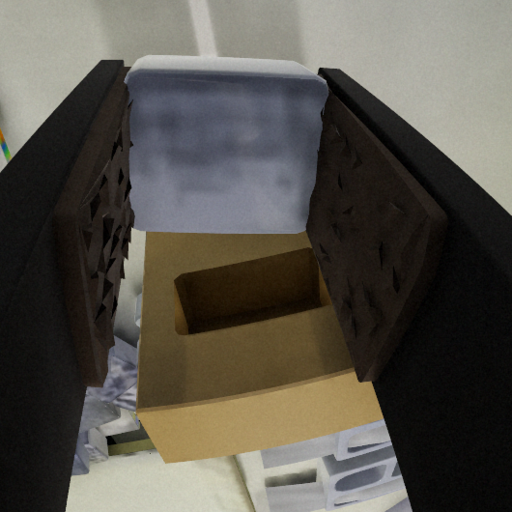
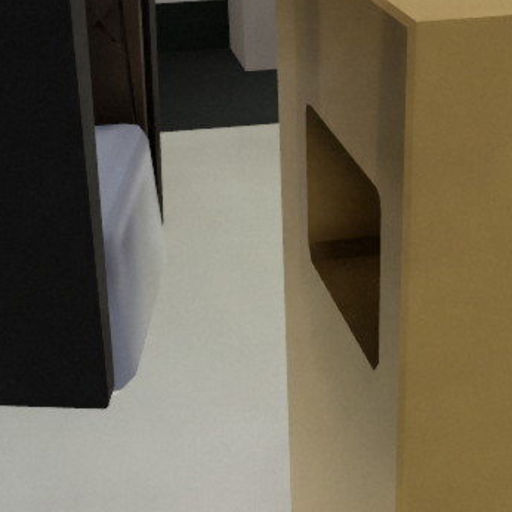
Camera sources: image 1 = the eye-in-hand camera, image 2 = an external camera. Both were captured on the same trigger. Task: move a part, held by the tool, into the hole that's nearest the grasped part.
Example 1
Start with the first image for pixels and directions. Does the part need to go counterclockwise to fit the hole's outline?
Yes
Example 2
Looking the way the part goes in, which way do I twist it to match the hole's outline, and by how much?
Counterclockwise, 2°
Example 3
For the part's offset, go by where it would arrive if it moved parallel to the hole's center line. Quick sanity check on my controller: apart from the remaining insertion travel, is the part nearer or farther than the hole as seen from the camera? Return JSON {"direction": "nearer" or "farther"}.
{"direction": "nearer"}
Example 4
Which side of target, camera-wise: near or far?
Near.
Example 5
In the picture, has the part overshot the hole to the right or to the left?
It has overshot to the left.
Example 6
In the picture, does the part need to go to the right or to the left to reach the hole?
It needs to go to the right.
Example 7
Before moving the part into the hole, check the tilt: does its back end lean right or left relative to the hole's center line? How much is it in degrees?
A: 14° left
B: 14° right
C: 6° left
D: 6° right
B
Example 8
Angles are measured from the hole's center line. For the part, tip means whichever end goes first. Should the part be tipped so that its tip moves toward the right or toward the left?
Its tip should move toward the right.
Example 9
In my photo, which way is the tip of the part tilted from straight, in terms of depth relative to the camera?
Toward the camera
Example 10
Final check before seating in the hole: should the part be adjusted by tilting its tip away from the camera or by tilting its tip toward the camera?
It should be adjusted by tilting its tip 4° away from the camera.
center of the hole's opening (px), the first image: (252, 289)
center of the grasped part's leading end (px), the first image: (216, 213)
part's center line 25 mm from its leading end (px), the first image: (224, 78)
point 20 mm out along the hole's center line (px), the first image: (239, 213)
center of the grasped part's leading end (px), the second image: (142, 250)
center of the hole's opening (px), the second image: (339, 229)
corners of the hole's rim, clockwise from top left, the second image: (305, 98), (381, 193), (378, 379), (308, 256)
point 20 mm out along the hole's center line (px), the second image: (158, 247)
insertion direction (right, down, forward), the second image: [0.98, -0.13, 0.16]
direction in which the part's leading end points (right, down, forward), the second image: [1.00, -0.05, -0.07]
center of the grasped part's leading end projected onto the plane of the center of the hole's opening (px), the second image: (348, 229)
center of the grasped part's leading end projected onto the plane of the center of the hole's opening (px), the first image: (233, 297)
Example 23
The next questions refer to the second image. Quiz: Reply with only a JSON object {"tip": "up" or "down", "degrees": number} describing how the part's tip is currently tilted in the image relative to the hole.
{"tip": "down", "degrees": 2}
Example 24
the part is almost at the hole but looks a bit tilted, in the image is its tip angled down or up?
its tip is angled down.
